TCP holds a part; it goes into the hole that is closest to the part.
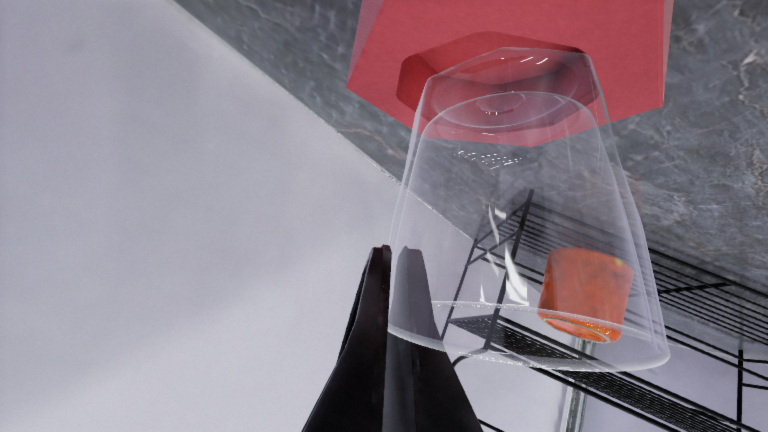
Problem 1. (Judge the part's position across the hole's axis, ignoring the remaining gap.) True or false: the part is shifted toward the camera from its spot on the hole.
True

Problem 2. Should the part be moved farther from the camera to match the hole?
Yes

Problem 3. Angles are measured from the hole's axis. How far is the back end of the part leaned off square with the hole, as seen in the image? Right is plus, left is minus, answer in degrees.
8°

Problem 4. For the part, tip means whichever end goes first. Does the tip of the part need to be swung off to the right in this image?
Yes.

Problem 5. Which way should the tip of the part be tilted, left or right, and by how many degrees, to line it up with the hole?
Right, 8 degrees

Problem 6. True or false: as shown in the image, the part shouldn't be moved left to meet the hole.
False

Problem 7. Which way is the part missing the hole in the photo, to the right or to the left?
It's missing it to the right.
